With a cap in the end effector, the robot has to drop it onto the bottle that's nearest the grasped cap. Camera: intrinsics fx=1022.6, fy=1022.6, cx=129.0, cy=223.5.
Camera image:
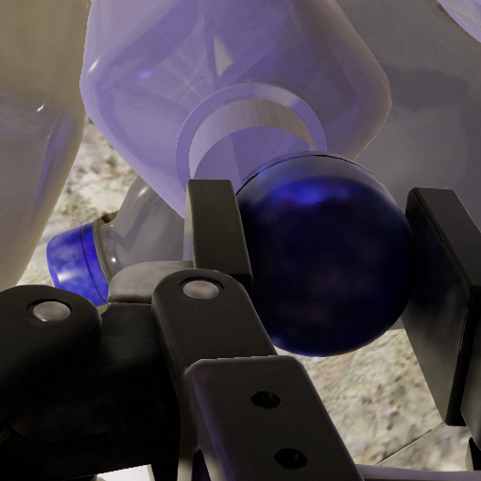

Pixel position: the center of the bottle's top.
(259, 189)
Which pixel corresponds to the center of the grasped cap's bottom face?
(307, 237)
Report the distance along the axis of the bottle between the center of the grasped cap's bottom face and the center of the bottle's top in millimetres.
24.6 mm
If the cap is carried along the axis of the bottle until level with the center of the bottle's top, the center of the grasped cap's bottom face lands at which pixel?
(288, 179)
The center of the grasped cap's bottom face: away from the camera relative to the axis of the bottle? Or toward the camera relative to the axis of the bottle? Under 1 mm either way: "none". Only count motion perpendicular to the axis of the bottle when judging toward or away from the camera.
none
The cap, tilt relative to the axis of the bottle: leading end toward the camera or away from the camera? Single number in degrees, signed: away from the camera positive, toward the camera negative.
8.3
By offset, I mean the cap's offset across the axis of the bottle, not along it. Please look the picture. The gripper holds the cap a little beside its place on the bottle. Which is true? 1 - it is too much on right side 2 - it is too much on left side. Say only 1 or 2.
1
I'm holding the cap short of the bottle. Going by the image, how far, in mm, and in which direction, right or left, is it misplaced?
5.9 mm, right
